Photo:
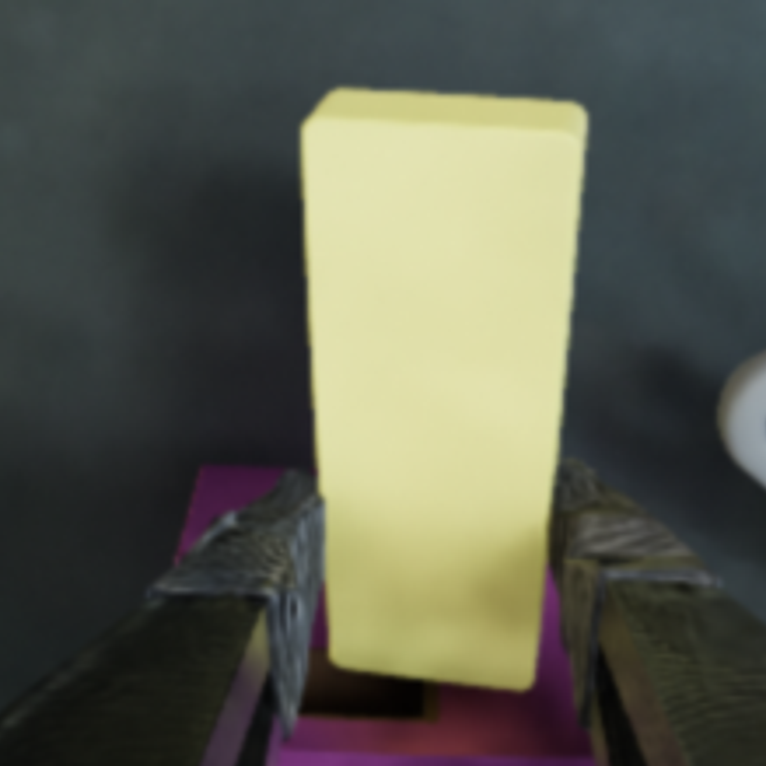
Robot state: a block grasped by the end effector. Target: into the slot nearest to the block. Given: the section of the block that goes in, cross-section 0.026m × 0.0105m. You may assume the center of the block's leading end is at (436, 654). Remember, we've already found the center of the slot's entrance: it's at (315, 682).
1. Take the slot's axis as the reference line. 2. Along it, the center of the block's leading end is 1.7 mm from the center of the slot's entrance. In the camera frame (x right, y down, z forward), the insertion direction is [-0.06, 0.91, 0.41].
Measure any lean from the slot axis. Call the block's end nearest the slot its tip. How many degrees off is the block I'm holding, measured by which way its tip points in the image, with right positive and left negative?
2°

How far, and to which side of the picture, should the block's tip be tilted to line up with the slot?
2° to the left

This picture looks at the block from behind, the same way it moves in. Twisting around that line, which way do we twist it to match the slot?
Counterclockwise.

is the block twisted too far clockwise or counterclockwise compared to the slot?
clockwise
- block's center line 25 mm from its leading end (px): (438, 510)
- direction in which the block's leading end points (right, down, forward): [-0.04, 0.85, 0.53]

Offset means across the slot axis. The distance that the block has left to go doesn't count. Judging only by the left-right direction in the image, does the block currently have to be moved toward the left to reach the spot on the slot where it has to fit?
Yes

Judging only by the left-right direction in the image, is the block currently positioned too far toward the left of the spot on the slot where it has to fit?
No

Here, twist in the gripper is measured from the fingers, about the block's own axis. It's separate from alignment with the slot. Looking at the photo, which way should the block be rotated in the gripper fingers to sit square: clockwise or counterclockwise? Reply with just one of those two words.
counterclockwise

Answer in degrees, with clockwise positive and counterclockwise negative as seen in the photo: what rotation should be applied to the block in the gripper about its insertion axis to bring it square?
-10°
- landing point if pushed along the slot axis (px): (436, 664)

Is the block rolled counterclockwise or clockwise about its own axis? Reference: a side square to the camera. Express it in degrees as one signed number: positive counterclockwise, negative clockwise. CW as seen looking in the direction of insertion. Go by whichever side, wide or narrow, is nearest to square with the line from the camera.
-9
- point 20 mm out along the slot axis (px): (313, 554)
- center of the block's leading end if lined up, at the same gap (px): (315, 671)
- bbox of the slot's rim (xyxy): [200, 646, 425, 718]

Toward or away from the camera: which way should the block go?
Toward the camera

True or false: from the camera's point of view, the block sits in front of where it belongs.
False

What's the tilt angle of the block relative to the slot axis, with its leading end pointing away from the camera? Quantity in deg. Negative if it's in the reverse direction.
+8

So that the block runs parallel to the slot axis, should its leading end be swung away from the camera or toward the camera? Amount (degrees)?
8 degrees toward
